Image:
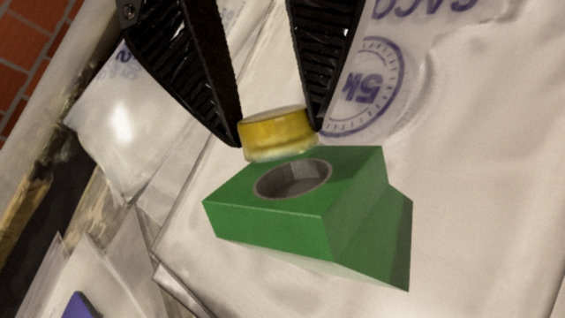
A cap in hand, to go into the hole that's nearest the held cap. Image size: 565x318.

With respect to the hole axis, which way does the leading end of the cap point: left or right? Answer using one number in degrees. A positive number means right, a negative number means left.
-3
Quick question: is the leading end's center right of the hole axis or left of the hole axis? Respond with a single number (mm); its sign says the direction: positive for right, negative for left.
0
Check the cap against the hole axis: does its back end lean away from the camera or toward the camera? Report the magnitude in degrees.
8° away
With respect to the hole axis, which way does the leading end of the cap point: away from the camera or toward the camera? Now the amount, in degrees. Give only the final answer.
8° toward
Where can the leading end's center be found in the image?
[282, 149]
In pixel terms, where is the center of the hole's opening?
[292, 177]
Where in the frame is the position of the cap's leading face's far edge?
[279, 142]
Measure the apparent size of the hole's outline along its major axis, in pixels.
76
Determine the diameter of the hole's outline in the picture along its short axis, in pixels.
33
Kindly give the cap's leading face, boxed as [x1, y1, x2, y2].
[244, 137, 320, 163]
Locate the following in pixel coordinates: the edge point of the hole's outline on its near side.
[297, 194]
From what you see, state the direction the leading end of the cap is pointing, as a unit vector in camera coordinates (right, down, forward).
[0.24, 0.94, 0.24]
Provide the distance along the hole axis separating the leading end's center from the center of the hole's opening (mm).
13
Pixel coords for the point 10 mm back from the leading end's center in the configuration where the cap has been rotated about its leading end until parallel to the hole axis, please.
[274, 124]
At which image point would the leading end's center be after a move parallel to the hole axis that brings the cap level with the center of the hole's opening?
[291, 179]
